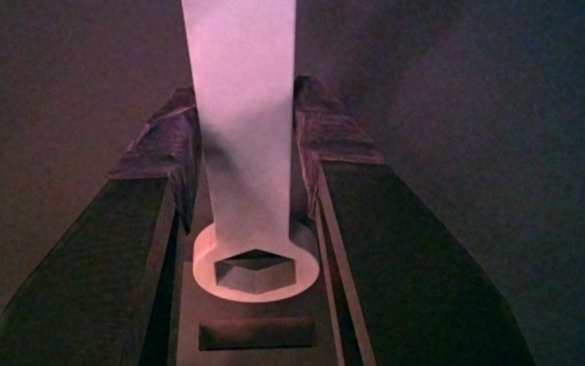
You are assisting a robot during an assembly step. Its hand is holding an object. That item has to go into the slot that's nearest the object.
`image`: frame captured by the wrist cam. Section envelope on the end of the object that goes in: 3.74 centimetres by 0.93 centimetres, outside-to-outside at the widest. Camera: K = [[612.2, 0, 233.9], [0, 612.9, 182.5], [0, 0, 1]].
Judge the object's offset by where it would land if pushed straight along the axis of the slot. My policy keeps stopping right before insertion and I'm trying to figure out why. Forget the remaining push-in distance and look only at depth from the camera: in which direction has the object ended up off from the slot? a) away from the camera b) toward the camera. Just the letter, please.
a
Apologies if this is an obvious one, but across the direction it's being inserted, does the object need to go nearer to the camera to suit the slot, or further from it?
nearer
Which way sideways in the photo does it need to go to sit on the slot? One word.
left
